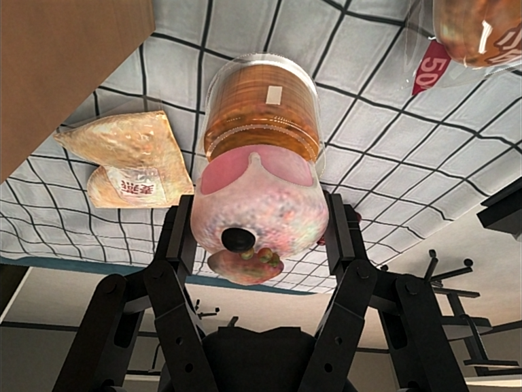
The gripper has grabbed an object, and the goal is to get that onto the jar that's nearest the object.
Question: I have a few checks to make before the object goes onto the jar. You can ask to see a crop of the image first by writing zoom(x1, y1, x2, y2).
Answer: zoom(160, 70, 430, 340)
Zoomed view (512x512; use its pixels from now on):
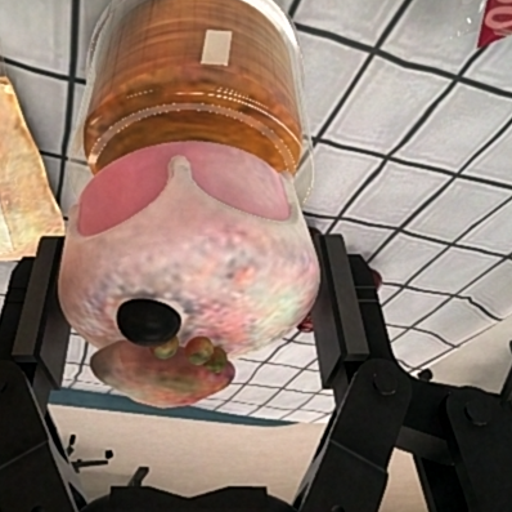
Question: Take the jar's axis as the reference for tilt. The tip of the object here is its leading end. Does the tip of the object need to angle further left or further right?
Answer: Further right
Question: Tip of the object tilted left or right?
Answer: Left
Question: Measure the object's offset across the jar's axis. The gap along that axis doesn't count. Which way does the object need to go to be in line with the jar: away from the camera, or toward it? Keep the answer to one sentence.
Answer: It needs to go away from the camera.
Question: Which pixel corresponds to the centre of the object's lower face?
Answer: [188, 213]
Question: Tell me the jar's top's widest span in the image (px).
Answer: 247 px
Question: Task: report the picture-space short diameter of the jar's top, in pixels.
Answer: 171 px
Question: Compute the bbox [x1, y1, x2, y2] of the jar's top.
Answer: [67, 86, 314, 259]
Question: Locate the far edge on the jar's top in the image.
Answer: [187, 259]
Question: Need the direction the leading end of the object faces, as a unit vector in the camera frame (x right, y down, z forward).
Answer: [-0.07, -0.80, 0.59]
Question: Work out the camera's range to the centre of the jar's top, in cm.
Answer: 16.5 cm
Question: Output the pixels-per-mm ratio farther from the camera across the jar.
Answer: 2.1
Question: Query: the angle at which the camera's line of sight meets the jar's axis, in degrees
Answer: 47°
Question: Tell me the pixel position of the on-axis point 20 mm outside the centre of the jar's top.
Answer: [189, 237]
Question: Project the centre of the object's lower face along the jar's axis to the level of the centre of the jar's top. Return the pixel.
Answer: [189, 181]
